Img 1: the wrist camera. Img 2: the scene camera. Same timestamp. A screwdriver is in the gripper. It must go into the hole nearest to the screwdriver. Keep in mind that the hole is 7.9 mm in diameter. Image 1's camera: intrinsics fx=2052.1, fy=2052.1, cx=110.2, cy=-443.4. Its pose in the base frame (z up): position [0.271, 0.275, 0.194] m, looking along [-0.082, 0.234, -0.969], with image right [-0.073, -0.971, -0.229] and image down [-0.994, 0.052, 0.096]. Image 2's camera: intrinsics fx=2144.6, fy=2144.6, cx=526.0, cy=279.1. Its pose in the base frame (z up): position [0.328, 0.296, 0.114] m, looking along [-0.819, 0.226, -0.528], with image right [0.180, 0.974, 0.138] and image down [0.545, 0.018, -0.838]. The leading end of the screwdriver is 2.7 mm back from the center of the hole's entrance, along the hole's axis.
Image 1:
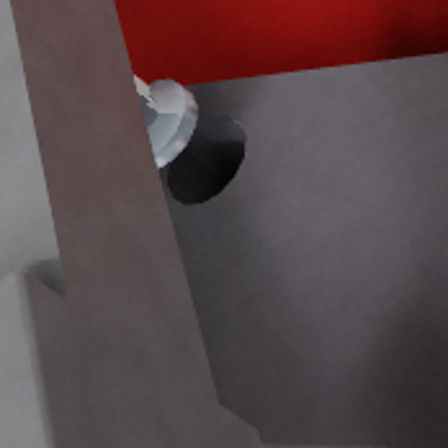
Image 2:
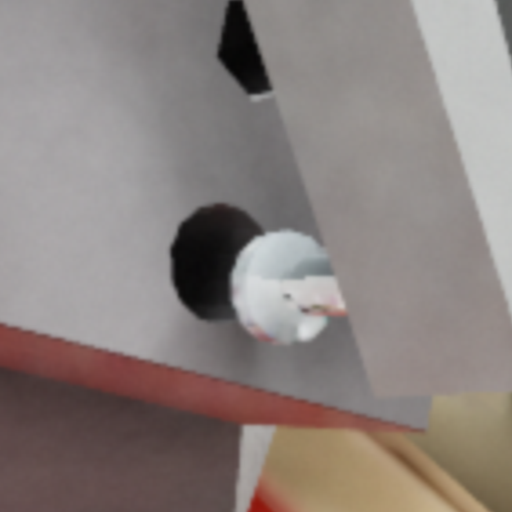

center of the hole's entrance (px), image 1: (206, 159)
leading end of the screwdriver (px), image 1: (166, 131)
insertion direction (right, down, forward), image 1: [0.62, 0.65, 0.44]
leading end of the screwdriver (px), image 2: (273, 288)
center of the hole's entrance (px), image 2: (221, 263)
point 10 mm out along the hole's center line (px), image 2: (311, 259)
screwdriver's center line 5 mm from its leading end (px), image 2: (320, 286)
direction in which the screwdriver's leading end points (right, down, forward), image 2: [-0.67, 0.03, 0.74]
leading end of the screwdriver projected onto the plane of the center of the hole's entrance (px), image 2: (249, 289)
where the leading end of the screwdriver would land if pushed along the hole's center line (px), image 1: (187, 149)
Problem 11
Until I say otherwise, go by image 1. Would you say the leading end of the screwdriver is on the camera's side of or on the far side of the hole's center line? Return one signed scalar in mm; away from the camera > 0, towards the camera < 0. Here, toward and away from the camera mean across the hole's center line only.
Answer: 3
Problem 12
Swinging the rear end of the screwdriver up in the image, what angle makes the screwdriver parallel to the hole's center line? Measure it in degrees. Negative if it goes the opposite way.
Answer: 1.1
